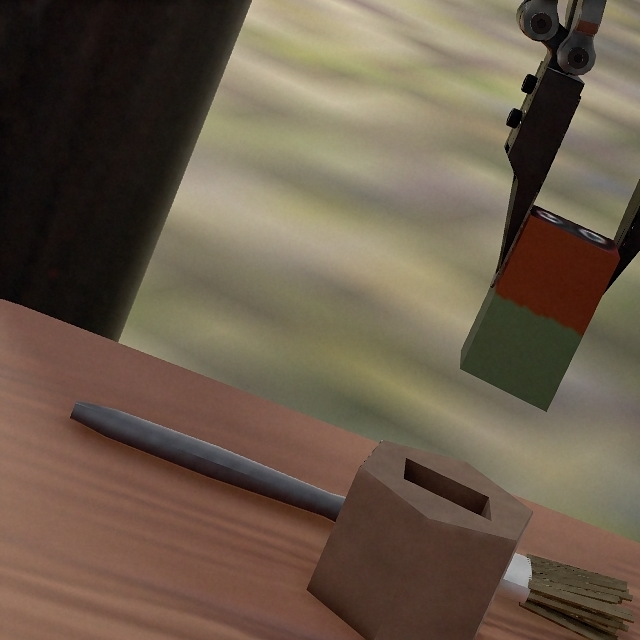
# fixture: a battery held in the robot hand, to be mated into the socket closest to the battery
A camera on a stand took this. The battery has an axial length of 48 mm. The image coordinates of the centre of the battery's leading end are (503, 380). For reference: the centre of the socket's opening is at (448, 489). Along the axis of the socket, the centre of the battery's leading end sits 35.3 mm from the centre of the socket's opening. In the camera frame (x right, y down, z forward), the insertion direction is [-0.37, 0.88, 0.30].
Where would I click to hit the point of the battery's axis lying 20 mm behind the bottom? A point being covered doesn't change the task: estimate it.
(532, 317)

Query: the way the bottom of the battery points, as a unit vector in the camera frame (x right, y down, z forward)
[-0.38, 0.87, 0.32]

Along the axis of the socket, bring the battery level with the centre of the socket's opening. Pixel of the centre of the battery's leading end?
(454, 490)

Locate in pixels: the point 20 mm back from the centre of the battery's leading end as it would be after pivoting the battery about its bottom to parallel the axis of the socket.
(531, 317)

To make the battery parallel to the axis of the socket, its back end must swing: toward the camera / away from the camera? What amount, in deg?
1° away

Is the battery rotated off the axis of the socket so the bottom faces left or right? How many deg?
1° left

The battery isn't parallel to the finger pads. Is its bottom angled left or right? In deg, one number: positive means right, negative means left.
0
